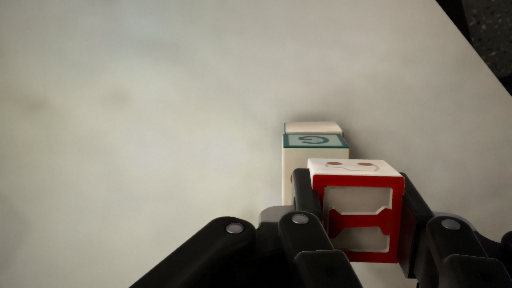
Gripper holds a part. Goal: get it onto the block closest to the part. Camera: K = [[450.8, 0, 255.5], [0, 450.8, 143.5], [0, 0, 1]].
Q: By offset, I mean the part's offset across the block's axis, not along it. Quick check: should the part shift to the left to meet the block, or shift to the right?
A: It should shift to the left.

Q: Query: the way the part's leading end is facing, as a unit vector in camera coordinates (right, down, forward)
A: [0.05, -0.15, 0.99]

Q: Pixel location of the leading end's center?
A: (344, 195)

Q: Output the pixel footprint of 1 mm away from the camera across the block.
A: 2.1

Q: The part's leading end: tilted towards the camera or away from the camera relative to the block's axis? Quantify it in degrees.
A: 4.3° away

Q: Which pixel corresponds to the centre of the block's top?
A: (315, 179)

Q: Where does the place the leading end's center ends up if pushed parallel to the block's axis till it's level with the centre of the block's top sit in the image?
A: (336, 176)
